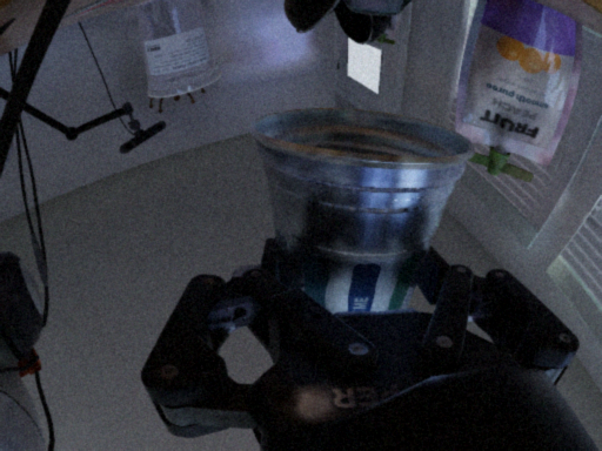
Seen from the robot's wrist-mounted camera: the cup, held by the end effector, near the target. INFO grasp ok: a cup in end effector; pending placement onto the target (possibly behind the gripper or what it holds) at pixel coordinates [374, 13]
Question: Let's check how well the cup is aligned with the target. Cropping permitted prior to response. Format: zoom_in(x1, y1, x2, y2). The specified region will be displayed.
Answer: zoom_in(190, 0, 500, 310)
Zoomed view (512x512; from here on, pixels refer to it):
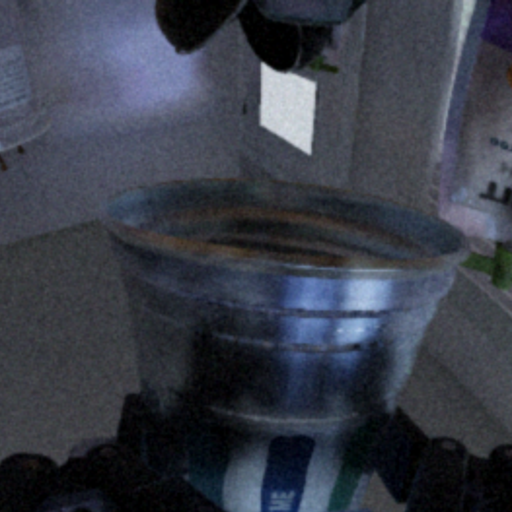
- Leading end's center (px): [286, 204]
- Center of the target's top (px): [304, 22]
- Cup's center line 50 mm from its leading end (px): [269, 371]
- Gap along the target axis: 47.4 mm
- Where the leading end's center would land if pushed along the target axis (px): [296, 22]
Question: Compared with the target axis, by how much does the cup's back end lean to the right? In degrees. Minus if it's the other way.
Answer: 0
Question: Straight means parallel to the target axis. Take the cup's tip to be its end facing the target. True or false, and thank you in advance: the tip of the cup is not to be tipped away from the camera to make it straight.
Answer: True
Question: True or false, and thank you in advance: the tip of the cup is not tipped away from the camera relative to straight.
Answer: False
